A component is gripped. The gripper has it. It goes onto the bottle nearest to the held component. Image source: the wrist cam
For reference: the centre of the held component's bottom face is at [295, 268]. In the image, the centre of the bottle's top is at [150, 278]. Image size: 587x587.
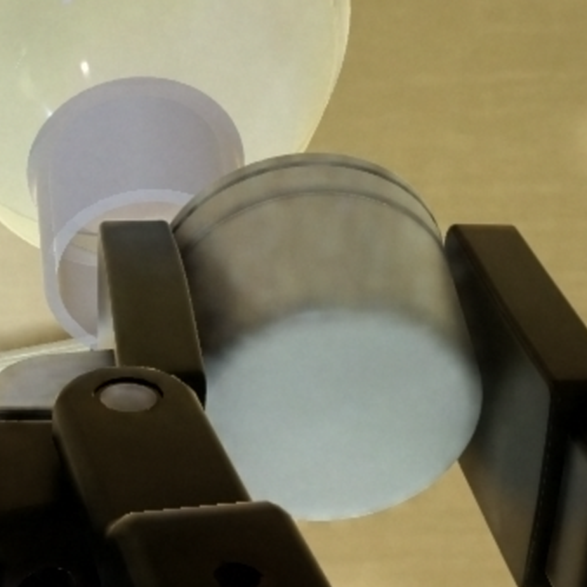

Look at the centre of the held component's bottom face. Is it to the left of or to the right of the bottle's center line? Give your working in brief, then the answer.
Leading end at [295, 268], bottle at [150, 278]
Gap along the axis ≈ 6.5 mm
Pushed straight on, it lands at [286, 233]
Its miss has a component of 141.7 px right
Scale that way ≈ 8.82 px/mm
Offset = 141.7 / 8.82 = 16.1 mm
Final answer: Right
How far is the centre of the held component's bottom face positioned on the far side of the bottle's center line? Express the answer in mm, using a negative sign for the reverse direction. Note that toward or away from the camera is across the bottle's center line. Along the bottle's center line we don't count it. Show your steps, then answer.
Leading end at [295, 268], bottle at [150, 278]
Gap along the axis ≈ 6.5 mm
Pushed straight on, it lands at [286, 233]
Its miss has a component of 21.9 px to the near side
Scale that way ≈ 7.02 px/mm
Offset = 21.9 / 7.02 = 3.1 mm
Final answer: -3.1
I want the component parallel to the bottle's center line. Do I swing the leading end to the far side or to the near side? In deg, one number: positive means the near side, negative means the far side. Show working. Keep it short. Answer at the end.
If it were straight, the component would be seen about 38° from end-on
It's seen about 38° from end-on
Its back end leans 38 - 38 = 0°
Final answer: 0
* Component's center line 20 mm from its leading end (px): [322, 390]
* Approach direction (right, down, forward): [0.00, -0.57, 0.82]
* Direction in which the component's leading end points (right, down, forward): [0.01, -0.58, 0.82]
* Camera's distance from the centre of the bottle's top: 18.1 cm
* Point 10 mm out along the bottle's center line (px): [156, 333]
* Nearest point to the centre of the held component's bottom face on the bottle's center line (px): [154, 314]
